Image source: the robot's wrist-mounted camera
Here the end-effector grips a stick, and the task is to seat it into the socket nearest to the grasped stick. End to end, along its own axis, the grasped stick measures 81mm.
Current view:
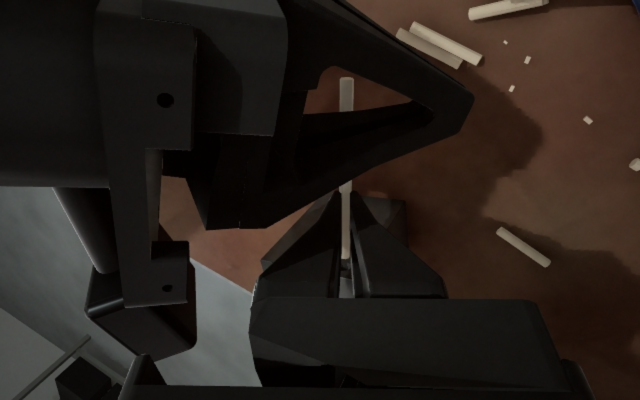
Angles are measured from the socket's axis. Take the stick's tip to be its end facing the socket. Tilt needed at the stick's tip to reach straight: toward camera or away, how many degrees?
Toward, 3°
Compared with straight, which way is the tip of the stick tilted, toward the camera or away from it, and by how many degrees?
Away from the camera, 3°
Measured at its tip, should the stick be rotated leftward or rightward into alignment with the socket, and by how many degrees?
Rightward, 8°
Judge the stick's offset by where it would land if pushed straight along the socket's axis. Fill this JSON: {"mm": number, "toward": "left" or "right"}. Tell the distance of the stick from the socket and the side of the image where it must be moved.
{"mm": 1, "toward": "left"}
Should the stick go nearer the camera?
Yes
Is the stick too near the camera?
No
